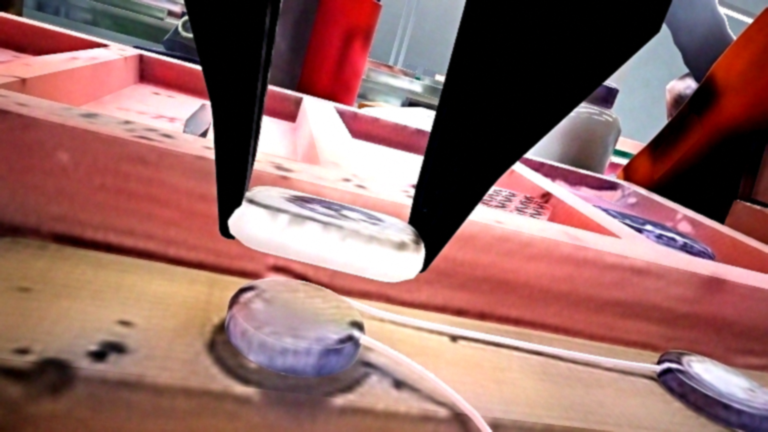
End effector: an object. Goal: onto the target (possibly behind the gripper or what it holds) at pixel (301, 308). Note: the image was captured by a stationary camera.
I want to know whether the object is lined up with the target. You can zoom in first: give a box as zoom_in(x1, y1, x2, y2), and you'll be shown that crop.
zoom_in(170, 140, 440, 410)
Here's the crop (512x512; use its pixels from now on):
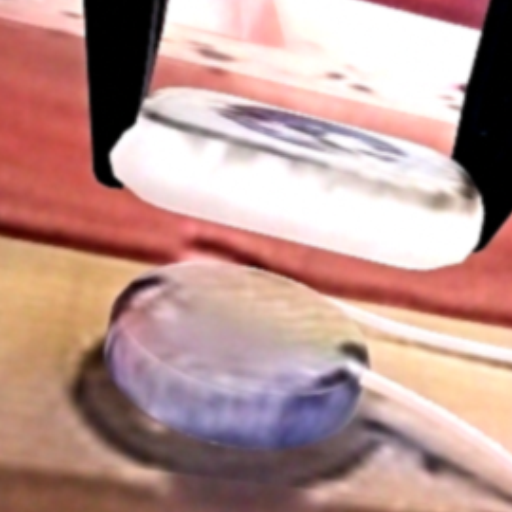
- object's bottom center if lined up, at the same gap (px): (280, 206)
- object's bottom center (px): (293, 210)
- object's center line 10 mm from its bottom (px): (311, 136)

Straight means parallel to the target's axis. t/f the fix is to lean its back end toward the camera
true

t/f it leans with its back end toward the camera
false

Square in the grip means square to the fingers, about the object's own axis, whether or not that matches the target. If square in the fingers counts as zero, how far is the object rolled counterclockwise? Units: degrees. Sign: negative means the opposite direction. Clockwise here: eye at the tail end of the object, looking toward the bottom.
-8
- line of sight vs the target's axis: 63 deg
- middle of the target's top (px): (249, 319)
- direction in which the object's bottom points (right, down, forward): [-0.26, 0.96, 0.14]
